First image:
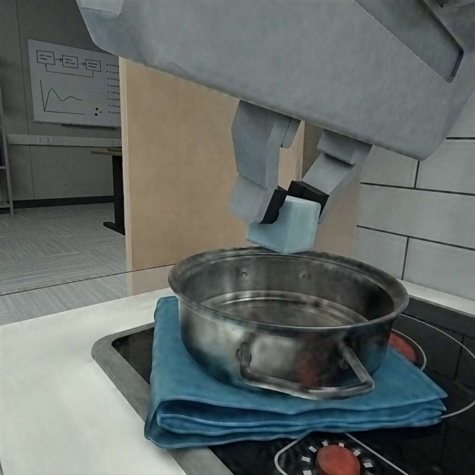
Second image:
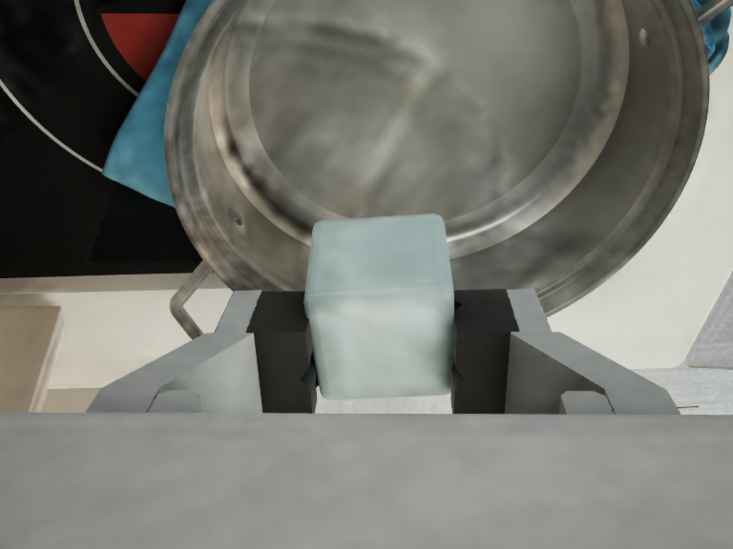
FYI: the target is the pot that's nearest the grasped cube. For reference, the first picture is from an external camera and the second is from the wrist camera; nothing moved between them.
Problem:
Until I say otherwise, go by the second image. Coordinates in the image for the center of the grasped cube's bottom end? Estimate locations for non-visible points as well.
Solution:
(381, 265)

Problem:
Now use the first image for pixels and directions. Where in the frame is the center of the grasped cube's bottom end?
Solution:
(278, 246)

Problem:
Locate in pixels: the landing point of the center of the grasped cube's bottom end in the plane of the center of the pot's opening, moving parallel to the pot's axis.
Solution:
(277, 263)

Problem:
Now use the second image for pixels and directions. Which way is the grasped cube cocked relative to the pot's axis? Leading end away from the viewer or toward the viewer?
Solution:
Away

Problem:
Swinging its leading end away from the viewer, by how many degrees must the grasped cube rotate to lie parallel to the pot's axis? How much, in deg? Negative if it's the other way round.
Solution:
-6

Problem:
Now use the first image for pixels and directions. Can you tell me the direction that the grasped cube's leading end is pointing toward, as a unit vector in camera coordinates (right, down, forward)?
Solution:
[-0.16, 0.96, 0.22]

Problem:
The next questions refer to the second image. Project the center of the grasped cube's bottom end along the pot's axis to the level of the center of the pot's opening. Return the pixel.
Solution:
(377, 235)

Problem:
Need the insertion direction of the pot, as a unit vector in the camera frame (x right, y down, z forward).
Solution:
[-0.09, -0.69, 0.72]

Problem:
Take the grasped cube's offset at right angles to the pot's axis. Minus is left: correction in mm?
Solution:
14.1 mm

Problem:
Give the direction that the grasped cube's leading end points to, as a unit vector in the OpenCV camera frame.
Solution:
[0.01, -0.63, 0.78]

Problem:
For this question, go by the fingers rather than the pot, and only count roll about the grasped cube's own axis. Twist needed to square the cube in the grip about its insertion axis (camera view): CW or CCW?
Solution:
CW

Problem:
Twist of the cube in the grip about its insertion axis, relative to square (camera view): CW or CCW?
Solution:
CCW

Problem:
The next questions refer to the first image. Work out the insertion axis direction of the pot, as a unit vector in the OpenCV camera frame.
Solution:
[-0.03, 0.97, 0.23]

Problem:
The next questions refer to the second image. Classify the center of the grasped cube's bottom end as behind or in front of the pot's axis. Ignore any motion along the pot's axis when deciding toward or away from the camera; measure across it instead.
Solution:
Behind

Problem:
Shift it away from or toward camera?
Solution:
Toward

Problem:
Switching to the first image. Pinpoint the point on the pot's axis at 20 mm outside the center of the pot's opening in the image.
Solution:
(287, 231)

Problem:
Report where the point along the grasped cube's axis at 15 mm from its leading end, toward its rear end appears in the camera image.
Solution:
(284, 215)

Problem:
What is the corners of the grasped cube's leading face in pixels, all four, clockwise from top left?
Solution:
(243, 240), (273, 238), (313, 251), (284, 255)

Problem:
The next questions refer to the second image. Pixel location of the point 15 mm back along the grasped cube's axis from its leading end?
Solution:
(382, 318)

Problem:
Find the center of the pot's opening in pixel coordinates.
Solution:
(438, 174)

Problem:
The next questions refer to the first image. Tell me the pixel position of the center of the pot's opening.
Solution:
(284, 276)

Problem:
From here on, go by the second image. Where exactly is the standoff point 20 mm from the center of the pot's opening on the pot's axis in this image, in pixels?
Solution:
(457, 243)

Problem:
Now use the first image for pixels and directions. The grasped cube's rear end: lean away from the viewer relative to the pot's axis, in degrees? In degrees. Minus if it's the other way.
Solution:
1

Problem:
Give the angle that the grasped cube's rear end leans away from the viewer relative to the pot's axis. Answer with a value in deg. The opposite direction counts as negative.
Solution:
1
